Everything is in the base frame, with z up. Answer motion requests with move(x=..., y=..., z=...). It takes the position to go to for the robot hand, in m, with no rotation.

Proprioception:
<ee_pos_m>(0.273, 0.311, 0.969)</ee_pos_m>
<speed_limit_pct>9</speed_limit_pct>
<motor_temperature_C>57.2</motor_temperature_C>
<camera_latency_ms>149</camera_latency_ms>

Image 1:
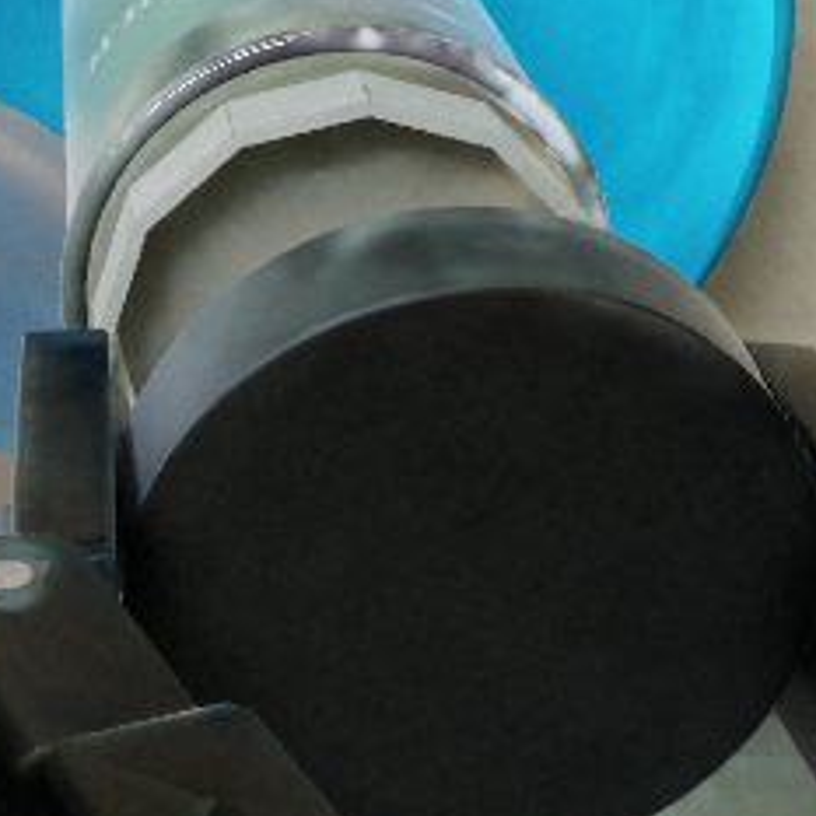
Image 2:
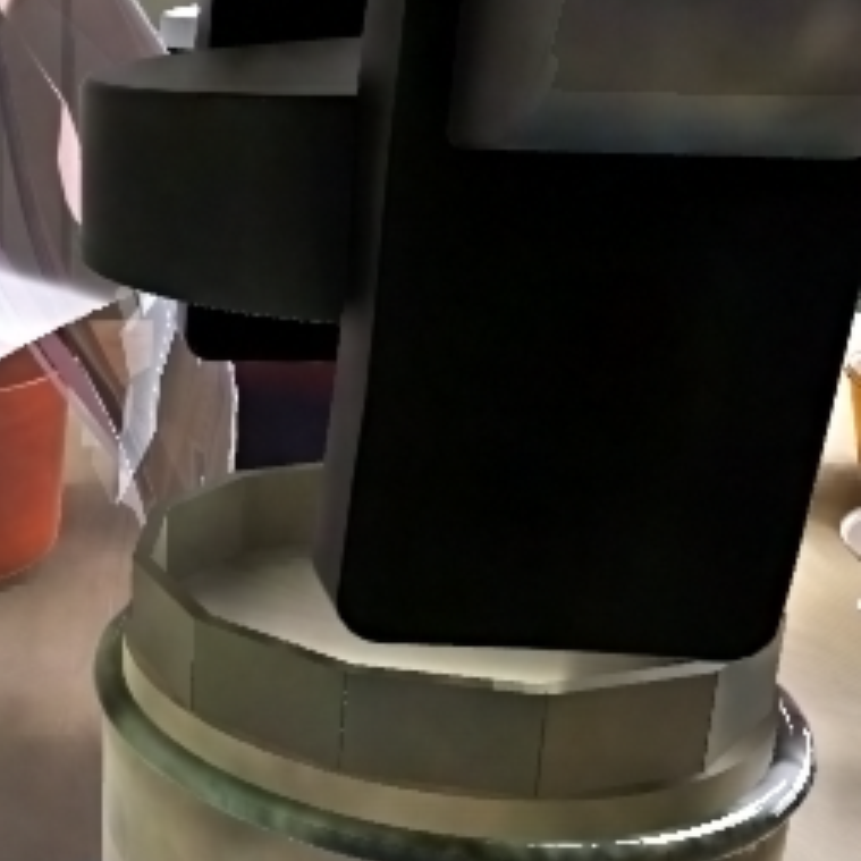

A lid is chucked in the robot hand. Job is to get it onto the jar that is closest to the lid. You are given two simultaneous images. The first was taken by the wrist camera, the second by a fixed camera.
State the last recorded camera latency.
149 ms
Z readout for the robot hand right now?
0.969
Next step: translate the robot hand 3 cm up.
move(x=0.273, y=0.311, z=0.999)
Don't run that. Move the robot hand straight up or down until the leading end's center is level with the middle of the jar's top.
move(x=0.273, y=0.311, z=0.945)
